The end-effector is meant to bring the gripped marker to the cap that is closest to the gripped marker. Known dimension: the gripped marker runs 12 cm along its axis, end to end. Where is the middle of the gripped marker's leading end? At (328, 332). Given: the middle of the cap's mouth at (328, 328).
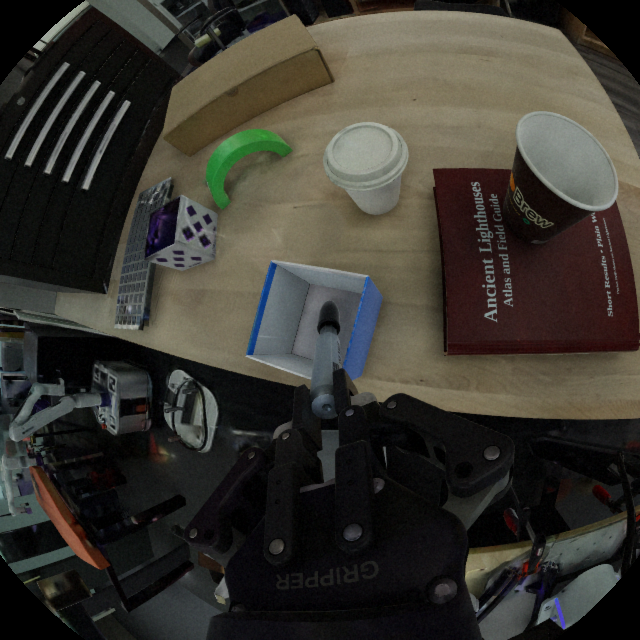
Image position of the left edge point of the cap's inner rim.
(319, 328)
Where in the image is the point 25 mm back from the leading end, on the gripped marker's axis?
(328, 343)
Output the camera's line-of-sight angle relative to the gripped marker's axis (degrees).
21
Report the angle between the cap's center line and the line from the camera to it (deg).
31
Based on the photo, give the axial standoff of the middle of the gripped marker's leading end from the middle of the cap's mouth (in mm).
3.1
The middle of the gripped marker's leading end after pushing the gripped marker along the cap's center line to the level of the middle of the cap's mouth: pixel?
(328, 331)
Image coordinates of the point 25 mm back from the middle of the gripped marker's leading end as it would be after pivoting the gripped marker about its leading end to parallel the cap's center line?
(327, 348)
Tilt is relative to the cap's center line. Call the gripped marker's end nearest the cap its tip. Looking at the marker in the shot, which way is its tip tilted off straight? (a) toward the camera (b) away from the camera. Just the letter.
b
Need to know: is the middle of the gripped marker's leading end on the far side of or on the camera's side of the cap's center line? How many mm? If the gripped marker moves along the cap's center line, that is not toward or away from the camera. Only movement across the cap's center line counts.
2.7 mm to the far side
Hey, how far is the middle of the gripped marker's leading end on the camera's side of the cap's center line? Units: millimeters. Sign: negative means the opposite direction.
-2.7
